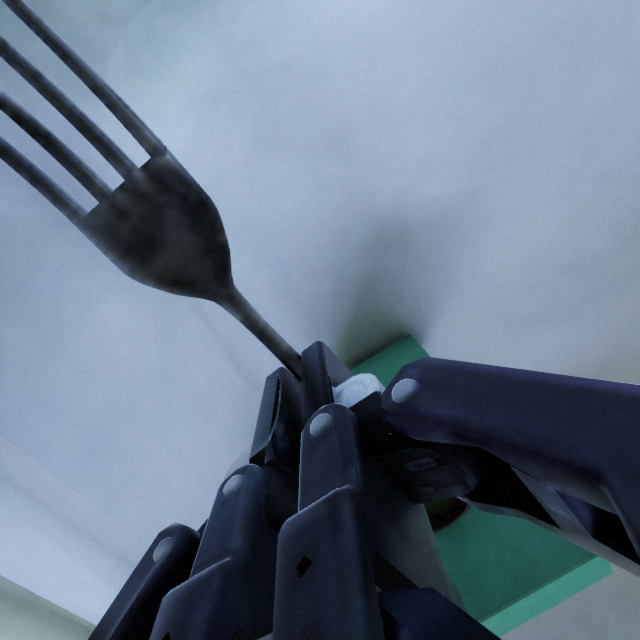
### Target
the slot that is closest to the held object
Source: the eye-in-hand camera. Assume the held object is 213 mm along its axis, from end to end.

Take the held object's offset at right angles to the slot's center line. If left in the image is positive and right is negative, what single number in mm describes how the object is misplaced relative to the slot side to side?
-2.8 mm

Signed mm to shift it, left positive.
2.8 mm

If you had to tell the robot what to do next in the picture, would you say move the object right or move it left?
I'd say move it left.

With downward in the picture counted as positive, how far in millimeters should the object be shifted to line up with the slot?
+1.8 mm

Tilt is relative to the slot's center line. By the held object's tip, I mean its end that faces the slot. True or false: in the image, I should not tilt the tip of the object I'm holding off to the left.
False

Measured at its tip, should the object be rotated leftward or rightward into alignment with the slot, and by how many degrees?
Leftward, 8°
